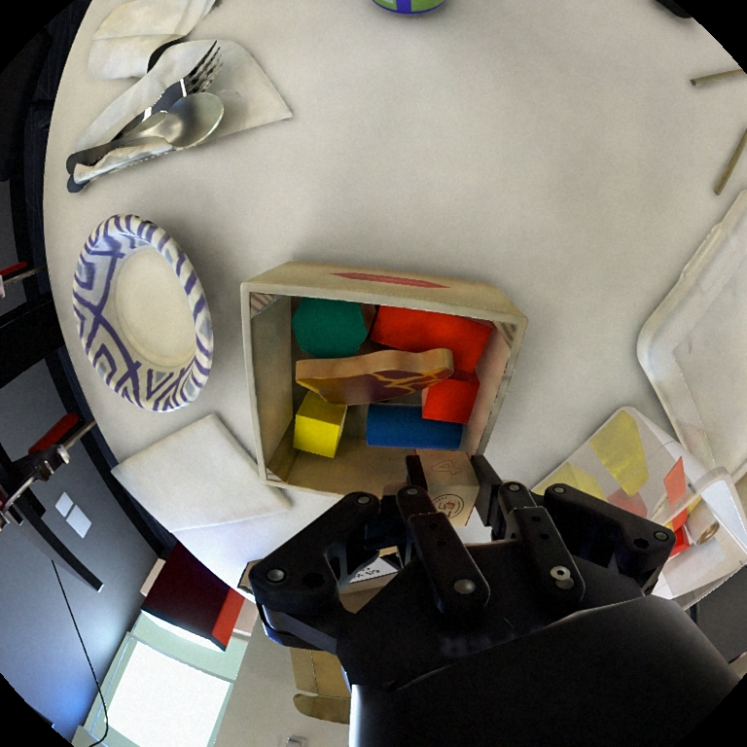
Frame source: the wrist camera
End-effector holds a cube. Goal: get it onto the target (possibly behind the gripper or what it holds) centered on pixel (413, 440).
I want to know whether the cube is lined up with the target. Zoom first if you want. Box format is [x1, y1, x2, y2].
[340, 350, 580, 590]
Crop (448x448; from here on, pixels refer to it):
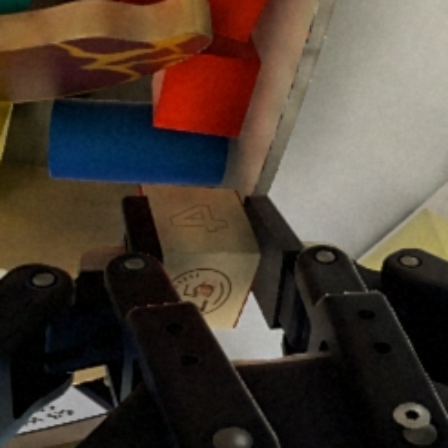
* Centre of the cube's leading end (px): (178, 224)
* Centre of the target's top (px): (137, 168)
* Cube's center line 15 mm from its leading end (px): (186, 257)
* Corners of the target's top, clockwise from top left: (47, 150), (228, 159), (223, 184), (47, 175)
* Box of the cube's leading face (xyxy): [121, 182, 236, 262]
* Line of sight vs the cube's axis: 40°
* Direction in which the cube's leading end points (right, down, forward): [0.00, -0.36, 0.93]
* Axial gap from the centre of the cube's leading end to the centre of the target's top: 30.6 mm
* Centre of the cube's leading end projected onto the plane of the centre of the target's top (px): (174, 161)
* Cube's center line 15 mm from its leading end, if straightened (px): (179, 261)
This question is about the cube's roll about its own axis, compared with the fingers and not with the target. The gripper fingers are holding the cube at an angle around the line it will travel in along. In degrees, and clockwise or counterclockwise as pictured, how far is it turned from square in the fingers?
7 degrees, clockwise
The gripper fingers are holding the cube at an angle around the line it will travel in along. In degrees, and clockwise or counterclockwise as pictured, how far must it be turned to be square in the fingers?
7 degrees, counterclockwise
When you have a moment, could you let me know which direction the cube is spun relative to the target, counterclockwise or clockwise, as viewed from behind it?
Clockwise
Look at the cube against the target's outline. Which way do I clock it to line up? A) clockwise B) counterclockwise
B
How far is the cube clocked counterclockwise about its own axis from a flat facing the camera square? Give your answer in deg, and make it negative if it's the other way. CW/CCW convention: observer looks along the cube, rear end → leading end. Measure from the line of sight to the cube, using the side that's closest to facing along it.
-24
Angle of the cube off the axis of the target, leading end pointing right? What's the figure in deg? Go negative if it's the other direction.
-7
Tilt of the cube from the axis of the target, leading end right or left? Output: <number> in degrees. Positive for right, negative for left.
-7
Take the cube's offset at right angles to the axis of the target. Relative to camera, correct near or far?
Far
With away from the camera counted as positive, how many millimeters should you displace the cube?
2.4 mm
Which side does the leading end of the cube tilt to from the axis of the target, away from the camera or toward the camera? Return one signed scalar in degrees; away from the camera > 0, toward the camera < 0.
6
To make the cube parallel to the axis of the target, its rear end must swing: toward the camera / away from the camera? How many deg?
6° away
